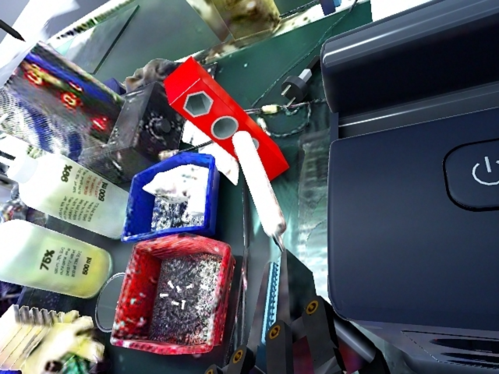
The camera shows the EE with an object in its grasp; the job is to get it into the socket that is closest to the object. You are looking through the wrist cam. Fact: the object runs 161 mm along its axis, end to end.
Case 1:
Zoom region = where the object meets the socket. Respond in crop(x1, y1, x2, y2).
crop(170, 70, 280, 180)
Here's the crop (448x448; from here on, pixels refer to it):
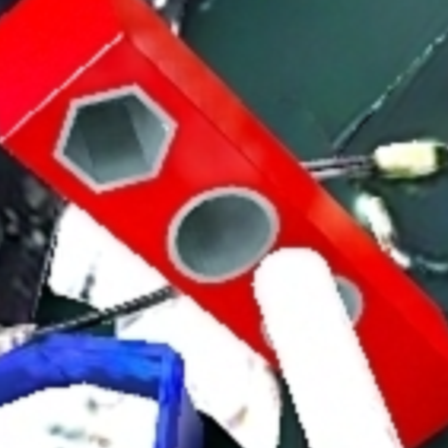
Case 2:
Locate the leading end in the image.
(286, 271)
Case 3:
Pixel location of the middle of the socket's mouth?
(222, 236)
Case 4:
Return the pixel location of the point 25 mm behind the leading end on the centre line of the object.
(316, 345)
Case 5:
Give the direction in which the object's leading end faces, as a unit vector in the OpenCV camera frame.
[-0.27, -0.72, 0.64]
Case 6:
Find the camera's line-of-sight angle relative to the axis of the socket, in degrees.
40
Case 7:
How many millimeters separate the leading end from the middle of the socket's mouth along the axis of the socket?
18.2 mm
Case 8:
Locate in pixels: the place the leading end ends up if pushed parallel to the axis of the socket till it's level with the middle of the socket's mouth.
(264, 221)
